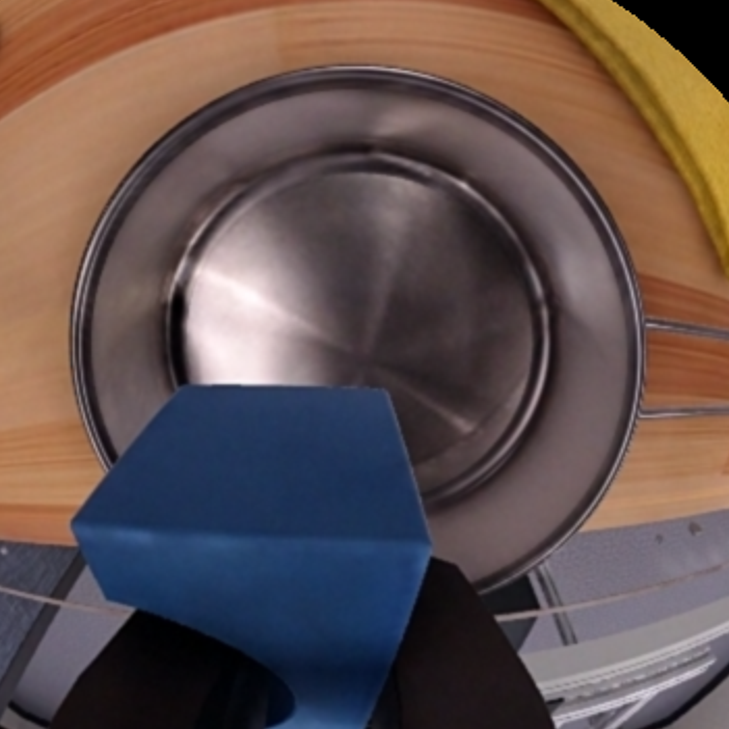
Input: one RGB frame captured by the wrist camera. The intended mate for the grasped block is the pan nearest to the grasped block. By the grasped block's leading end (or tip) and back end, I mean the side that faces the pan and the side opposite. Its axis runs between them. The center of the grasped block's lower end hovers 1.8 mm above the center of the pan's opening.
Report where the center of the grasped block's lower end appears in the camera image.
(286, 543)

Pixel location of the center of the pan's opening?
(369, 409)

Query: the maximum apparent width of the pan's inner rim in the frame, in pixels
558 px

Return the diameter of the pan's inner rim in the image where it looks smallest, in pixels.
525 px

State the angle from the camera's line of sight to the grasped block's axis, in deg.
46°

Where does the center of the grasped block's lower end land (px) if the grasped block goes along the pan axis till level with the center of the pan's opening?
(287, 537)

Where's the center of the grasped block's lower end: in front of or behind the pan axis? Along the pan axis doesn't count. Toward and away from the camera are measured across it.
Behind

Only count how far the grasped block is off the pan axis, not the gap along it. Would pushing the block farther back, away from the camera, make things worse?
Yes

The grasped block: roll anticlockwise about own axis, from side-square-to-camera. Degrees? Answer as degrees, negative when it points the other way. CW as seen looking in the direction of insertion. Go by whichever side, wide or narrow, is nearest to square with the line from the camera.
8

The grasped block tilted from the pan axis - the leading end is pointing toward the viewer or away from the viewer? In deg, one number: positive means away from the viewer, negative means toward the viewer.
-1

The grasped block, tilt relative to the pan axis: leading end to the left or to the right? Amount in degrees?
Left, 1°
